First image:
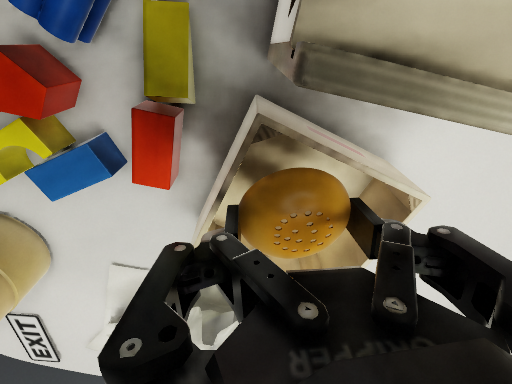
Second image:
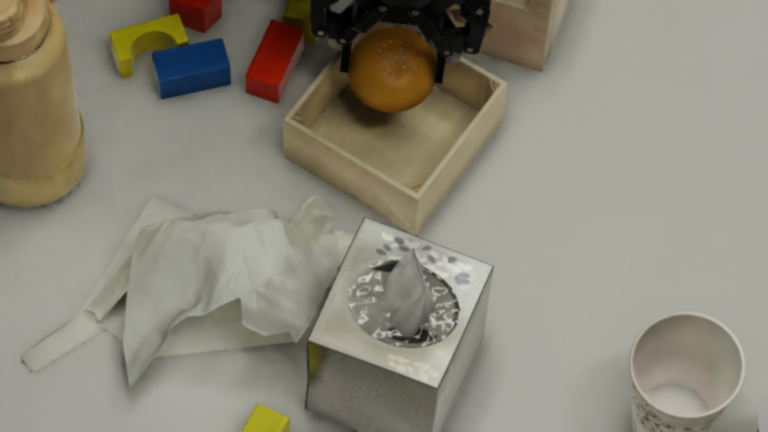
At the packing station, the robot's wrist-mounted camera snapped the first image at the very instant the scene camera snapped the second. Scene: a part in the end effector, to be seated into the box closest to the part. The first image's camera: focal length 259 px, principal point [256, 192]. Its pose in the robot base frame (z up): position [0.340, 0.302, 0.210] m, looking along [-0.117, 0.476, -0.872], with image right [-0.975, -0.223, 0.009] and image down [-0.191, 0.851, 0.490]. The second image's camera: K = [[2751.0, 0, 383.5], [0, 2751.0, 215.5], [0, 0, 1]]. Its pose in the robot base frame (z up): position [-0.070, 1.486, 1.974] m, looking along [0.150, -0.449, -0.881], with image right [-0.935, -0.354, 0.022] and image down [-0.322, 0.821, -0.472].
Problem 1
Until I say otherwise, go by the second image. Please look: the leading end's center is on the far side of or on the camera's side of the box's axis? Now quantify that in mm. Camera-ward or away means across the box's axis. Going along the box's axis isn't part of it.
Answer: far side, 24 mm

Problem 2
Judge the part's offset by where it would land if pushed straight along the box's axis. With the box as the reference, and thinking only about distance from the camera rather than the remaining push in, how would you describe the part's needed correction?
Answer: Closer to the camera

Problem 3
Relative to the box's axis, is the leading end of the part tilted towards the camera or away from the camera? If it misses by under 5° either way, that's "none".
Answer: away

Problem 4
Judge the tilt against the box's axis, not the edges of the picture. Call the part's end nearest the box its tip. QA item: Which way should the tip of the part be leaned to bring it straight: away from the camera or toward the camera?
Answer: The tip should be leaned 10° toward the camera.
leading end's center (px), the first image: [292, 213]
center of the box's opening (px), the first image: [299, 234]
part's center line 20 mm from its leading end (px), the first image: [298, 236]
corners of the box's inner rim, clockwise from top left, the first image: [262, 123], [421, 201], [323, 306], [192, 263]
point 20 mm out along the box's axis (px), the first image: [303, 253]
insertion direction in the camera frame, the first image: [-0.01, -0.49, 0.87]
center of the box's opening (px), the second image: [396, 101]
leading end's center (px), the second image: [391, 70]
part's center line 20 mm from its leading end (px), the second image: [393, 61]
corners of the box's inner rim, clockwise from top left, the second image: [376, 13], [499, 84], [417, 192], [292, 117]
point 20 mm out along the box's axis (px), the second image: [397, 88]
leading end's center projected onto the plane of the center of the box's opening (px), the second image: [391, 75]
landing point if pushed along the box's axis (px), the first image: [291, 207]

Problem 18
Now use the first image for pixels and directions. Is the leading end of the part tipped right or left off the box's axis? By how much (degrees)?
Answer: left, 1°
